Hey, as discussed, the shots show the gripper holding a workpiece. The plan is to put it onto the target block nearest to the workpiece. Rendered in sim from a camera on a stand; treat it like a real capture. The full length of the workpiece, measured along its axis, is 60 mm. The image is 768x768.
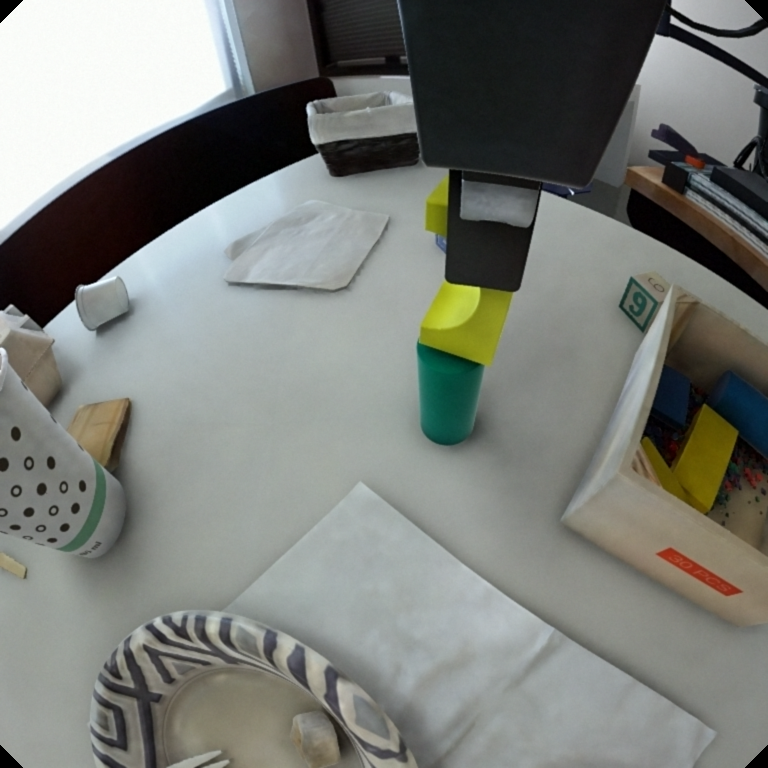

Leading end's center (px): (465, 329)
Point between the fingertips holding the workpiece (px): (482, 249)
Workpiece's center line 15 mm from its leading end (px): (470, 302)
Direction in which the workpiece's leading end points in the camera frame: [0.04, 0.56, 0.83]
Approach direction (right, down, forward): [0.11, 0.59, 0.80]
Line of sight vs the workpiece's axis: 43°
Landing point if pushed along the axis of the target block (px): (464, 335)
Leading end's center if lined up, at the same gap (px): (452, 339)

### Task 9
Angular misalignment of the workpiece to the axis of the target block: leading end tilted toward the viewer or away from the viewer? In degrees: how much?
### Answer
2° away

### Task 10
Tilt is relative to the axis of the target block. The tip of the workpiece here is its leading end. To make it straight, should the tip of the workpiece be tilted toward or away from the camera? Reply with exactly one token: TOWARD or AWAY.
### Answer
TOWARD

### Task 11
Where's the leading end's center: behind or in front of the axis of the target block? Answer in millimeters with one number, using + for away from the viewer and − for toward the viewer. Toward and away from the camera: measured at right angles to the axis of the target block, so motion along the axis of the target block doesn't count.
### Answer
+6.0

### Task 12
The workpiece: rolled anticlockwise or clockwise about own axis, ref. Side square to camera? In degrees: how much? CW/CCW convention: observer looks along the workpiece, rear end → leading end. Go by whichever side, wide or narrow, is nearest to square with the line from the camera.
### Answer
8° clockwise

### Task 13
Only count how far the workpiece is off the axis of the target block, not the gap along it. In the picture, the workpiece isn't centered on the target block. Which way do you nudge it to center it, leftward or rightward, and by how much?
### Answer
Leftward, 4.8 mm

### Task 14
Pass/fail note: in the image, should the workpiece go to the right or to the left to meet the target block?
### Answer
To the left

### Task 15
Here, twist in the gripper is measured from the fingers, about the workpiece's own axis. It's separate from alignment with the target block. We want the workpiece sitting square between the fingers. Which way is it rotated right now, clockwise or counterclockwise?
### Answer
Right now it's rotated clockwise, by 12°.
